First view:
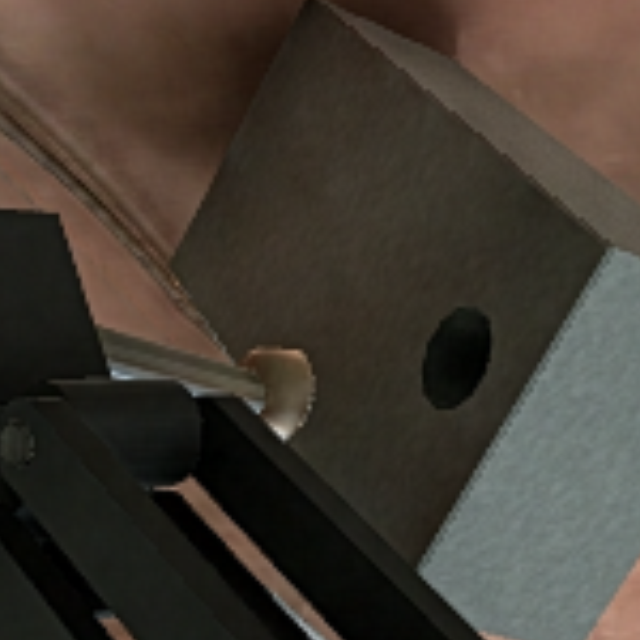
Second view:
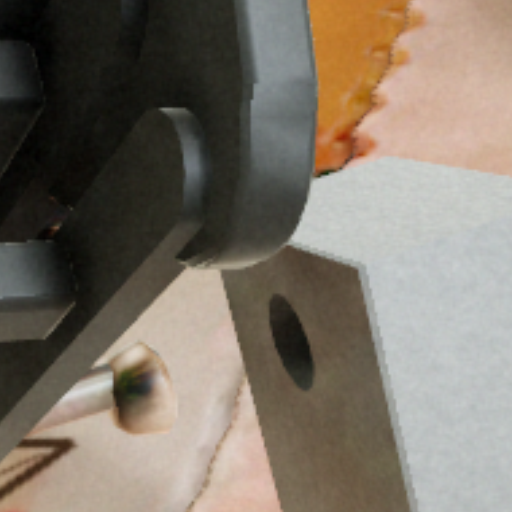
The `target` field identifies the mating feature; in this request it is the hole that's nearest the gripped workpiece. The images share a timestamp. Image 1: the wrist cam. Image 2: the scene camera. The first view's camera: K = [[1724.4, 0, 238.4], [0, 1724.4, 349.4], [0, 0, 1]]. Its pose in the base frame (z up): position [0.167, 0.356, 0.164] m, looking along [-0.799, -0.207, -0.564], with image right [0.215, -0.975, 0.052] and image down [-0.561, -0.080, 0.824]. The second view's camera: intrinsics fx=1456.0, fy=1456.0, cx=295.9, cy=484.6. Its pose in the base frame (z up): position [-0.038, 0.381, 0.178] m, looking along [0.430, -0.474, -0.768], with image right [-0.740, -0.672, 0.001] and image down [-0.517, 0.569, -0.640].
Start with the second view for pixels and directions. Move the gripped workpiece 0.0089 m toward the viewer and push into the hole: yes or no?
No. That move goes the wrong way. Shift the gripped workpiece 0.0089 m away from the viewer. Then slide it straight in.

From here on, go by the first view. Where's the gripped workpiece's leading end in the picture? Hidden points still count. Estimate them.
(291, 400)

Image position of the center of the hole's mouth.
(456, 357)

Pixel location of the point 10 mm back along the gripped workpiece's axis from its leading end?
(202, 374)

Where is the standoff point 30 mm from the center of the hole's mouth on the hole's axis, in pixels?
(198, 266)

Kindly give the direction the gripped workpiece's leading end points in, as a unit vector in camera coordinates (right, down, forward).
[0.83, 0.25, 0.51]

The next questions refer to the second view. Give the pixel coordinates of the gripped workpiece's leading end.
(163, 382)

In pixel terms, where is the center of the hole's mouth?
(290, 342)

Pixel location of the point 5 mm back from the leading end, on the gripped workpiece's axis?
(114, 398)

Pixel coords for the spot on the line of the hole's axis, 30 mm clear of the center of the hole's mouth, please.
(19, 439)

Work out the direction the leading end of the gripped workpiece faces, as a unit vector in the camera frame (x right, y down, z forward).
[0.90, -0.31, 0.32]

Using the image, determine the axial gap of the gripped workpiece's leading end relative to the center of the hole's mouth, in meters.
0.0164

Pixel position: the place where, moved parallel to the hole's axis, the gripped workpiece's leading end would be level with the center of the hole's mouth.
(316, 328)

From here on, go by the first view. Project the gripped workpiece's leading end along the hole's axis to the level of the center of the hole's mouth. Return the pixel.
(428, 443)
